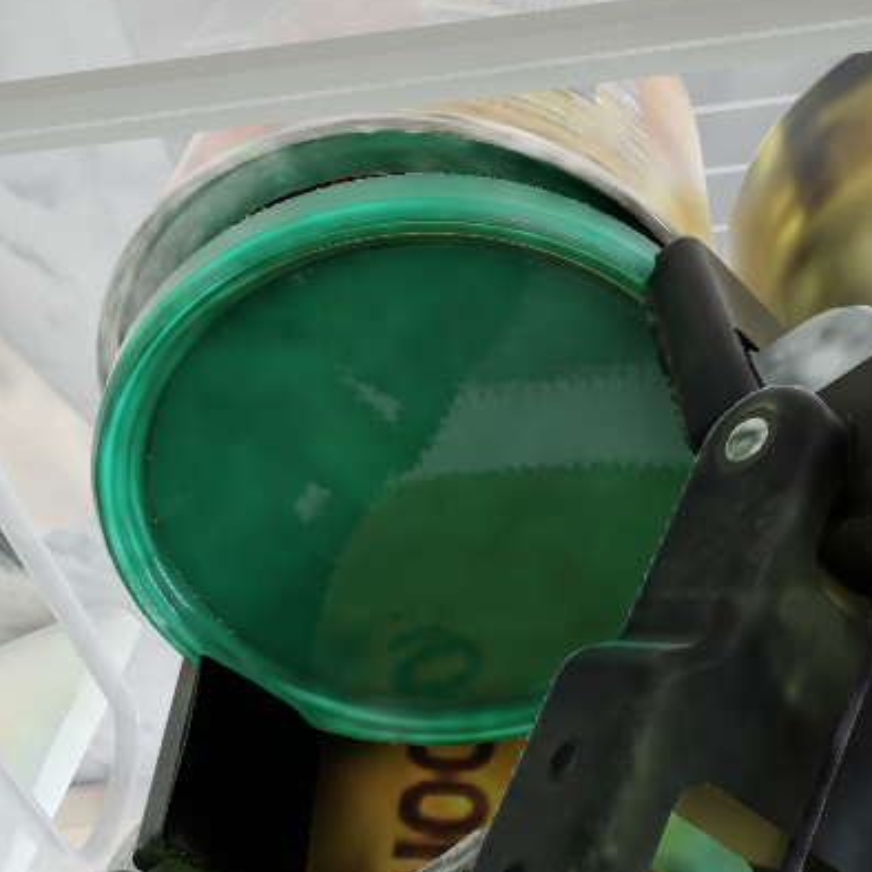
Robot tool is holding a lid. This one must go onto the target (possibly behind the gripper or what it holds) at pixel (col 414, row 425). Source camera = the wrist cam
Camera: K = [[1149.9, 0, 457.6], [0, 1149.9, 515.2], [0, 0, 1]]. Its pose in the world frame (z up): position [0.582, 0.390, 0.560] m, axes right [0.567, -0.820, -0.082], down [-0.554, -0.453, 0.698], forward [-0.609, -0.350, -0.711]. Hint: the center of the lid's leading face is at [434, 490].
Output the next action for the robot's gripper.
Tilt the lid's back end 4 degrees left and 7 degrees farther from the camera, pivoting on its leading end. Move the lid 0.0039 m left and 0.0043 m closer to the camera. Then slide it straight on.
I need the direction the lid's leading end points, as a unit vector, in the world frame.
[-0.14, 0.01, -0.99]
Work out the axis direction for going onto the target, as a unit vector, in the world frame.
[0.00, 0.00, -1.00]
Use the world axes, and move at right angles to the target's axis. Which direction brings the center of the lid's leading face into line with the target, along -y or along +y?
+y
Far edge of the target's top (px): [385, 628]
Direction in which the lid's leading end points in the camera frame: [-0.01, -0.62, 0.79]
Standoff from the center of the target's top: 0.0073 m
